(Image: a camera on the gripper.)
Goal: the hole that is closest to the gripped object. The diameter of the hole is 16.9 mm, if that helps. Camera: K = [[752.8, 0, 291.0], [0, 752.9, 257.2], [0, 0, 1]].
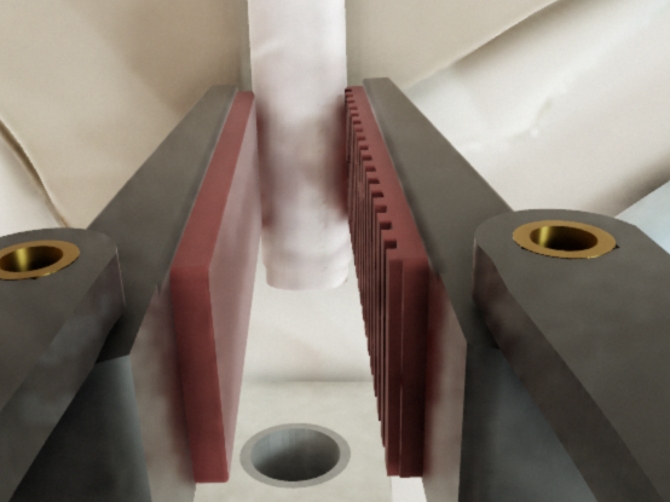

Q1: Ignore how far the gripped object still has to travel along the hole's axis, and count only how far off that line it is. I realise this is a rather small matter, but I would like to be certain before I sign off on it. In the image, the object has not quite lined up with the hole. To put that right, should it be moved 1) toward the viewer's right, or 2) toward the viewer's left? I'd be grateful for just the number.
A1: 2

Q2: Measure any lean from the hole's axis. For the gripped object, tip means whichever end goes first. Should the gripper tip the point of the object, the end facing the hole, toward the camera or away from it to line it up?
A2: Away from it
